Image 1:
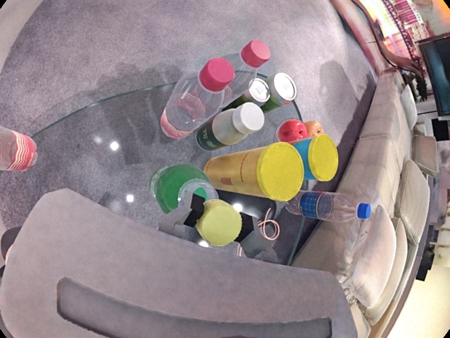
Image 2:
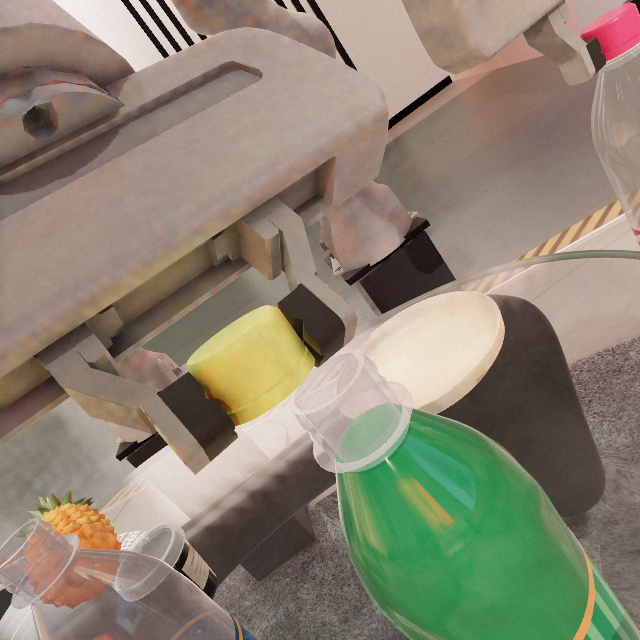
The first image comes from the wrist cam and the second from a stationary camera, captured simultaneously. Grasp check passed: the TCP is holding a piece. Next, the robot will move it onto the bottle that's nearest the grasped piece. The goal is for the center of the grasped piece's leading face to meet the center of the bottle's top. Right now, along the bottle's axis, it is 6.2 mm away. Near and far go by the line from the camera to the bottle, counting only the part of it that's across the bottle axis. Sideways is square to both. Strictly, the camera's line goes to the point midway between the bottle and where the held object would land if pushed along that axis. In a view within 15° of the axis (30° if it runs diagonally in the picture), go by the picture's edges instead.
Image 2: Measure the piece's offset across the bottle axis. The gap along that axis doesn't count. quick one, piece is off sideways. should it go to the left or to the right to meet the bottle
to the right
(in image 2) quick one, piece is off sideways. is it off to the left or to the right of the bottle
to the left
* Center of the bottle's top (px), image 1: [203, 200]
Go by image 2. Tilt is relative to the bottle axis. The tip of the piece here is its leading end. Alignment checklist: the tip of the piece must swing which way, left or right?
right
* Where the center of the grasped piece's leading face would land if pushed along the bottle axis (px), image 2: [281, 404]
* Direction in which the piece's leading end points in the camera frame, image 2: [0.54, 0.81, 0.24]
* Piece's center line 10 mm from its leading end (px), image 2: [248, 361]
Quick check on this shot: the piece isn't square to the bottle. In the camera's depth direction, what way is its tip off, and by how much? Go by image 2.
Toward the camera, 6°
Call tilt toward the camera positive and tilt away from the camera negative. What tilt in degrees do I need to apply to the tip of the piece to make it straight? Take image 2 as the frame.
-6°
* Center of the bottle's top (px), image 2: [325, 380]
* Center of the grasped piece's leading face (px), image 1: [214, 219]
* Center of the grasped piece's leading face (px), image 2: [268, 389]
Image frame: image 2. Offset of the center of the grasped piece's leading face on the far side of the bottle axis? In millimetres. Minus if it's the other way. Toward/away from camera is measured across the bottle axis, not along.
7
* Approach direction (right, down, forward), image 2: [0.58, 0.74, 0.34]
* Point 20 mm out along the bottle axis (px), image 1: [213, 204]
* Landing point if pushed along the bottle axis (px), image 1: [211, 217]
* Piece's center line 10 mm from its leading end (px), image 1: [218, 222]
